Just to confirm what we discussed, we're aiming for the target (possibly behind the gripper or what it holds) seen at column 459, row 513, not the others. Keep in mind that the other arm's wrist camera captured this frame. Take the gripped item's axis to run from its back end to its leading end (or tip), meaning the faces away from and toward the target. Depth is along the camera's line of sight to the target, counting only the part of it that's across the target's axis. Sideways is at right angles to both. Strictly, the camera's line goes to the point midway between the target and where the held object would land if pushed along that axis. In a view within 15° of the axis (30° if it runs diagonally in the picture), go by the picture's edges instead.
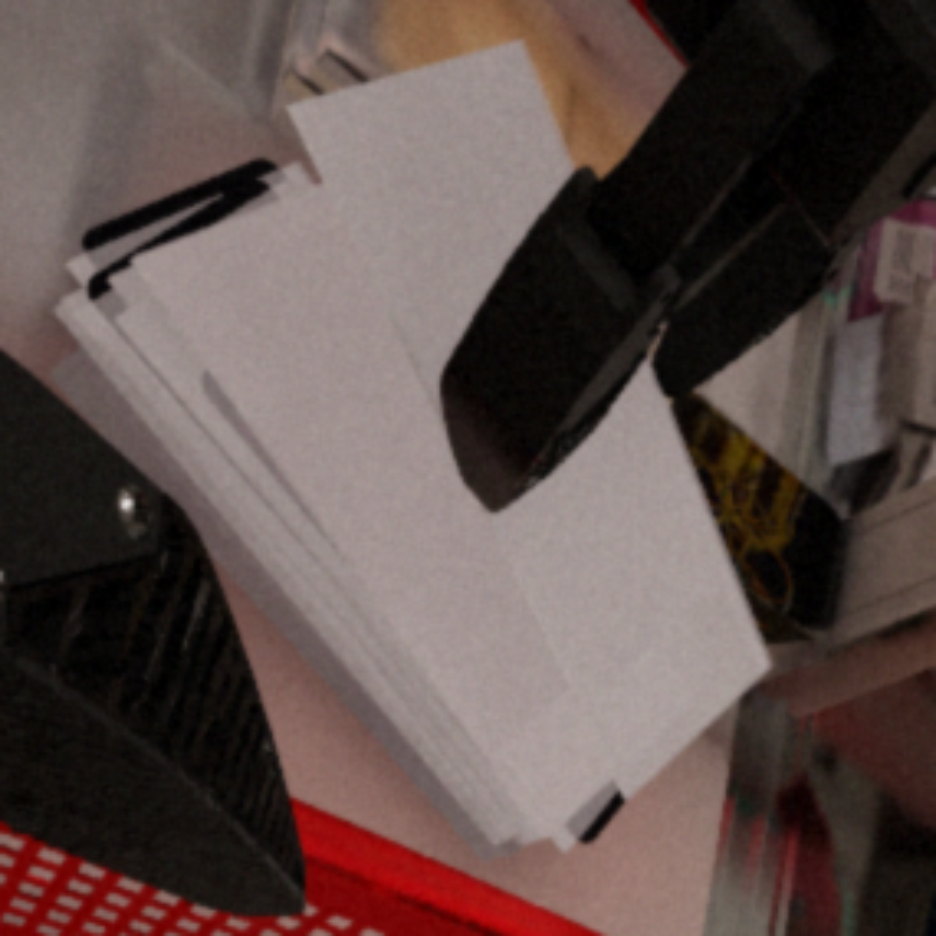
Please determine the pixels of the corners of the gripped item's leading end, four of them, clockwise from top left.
[285, 106], [517, 41], [768, 667], [624, 800]

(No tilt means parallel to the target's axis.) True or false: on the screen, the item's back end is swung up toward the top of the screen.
False

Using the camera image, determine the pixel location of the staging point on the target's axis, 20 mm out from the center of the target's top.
[498, 487]

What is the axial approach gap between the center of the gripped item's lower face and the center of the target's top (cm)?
4.91 cm

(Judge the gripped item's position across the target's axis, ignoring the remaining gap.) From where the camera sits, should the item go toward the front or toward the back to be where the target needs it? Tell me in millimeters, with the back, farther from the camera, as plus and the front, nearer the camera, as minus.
-6.1 mm

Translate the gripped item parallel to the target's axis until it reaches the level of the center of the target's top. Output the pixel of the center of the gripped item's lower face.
[474, 507]

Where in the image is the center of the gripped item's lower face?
[574, 441]

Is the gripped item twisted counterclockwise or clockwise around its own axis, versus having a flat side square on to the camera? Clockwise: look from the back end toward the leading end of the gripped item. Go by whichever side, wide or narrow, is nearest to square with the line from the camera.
Counterclockwise

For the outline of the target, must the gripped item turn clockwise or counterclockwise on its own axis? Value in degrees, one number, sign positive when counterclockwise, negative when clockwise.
1

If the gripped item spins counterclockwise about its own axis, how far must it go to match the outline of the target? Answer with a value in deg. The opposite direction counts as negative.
1

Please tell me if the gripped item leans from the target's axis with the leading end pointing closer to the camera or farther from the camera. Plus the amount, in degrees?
Closer, 1°

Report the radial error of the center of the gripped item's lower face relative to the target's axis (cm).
0.62 cm
